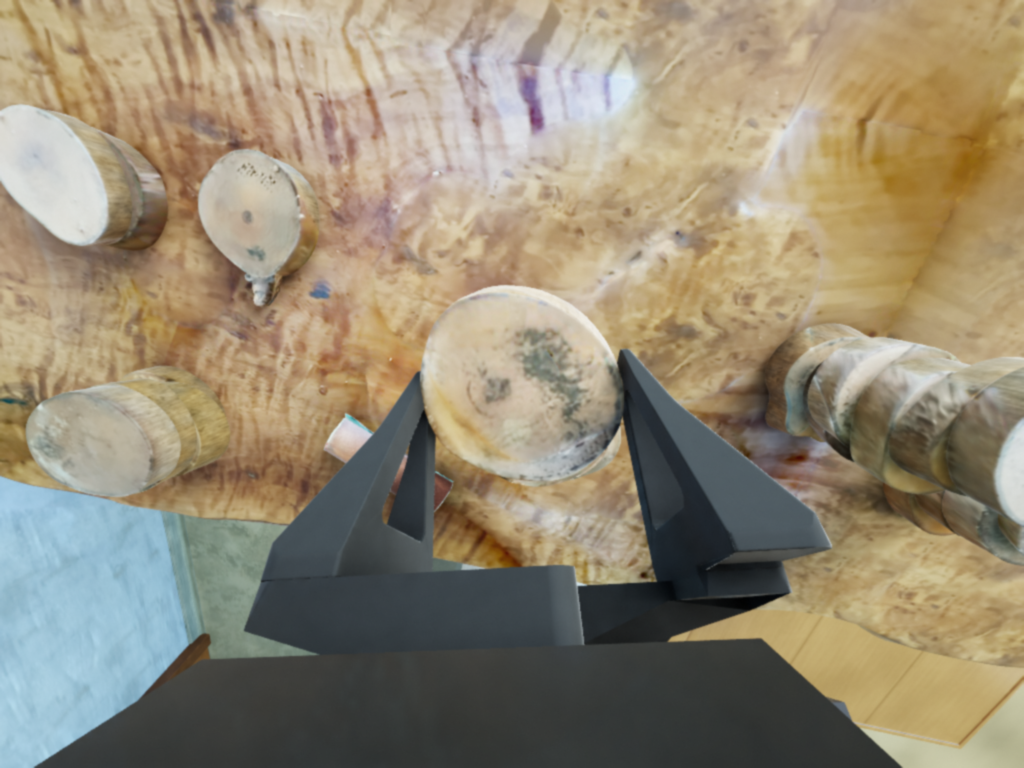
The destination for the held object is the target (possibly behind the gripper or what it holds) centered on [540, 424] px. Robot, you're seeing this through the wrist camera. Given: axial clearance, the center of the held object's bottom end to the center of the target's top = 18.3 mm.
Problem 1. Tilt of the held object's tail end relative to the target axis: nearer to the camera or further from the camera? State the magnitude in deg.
3.0° further
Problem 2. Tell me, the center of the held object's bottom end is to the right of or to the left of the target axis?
Left
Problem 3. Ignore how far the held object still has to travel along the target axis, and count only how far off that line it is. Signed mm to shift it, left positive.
-5 mm
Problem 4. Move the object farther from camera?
Yes
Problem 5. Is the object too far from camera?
No
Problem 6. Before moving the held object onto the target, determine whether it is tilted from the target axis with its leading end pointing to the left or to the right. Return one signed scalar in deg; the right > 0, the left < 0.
-0.7
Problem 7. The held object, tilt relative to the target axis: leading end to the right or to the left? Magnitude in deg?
0.7° left
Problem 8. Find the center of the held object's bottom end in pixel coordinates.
[526, 374]
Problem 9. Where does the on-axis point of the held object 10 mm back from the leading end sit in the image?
[526, 382]
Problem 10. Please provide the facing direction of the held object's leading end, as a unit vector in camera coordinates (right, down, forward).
[0.03, -0.35, 0.94]
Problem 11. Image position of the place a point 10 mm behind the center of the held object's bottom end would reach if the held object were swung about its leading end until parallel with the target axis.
[526, 380]
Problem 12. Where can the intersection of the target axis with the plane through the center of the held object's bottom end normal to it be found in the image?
[541, 441]
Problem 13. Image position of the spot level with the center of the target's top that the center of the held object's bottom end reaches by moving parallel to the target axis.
[526, 363]
